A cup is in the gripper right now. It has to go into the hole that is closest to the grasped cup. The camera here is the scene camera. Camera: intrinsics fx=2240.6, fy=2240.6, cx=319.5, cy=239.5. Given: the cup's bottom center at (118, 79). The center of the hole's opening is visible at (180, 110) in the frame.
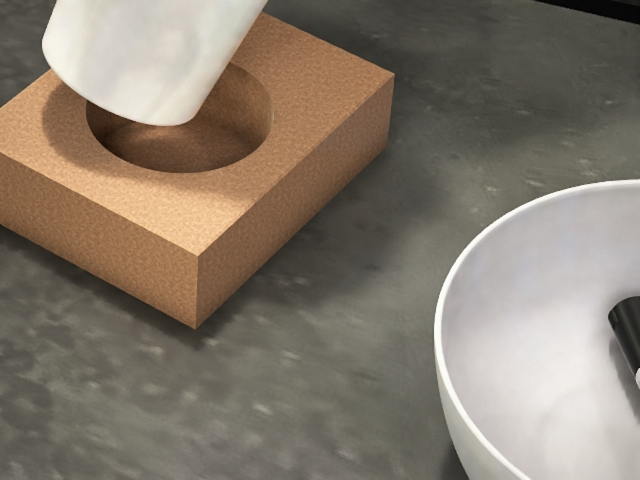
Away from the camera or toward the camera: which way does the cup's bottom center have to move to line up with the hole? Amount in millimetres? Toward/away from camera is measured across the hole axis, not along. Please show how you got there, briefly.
Bottom at (118, 79), hole at (180, 110)
Gap along the axis ≈ 15.8 mm
Pushed straight in, it lands at (118, 110)
Its miss has a component of 0.9 px toward the camera
Scale that way ≈ 1.65 px/mm
Offset = 0.9 / 1.65 = 0.5 mm
=> Away, 0.5 mm
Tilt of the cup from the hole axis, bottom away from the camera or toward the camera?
Toward
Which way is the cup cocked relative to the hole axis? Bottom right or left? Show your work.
Bottom at (118, 79)
30 mm back along its center line: (150, 14)
If it were straight, that would be at (118, 17)
The difference has a component of 31.9 px right
At about 2.66 px/mm, that's 31.9 / 2.66 = 12.0 mm
Its top leans asin(12.0 / 30) = 24° that way, so its bottom points left
=> Left
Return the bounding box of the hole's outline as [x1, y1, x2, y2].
[85, 52, 273, 173]
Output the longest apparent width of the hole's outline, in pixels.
187 px
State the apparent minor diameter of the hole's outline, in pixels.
121 px
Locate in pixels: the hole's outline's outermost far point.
(180, 51)
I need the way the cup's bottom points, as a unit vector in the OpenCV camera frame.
[-0.45, 0.79, 0.43]
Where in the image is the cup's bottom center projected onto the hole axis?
(180, 79)
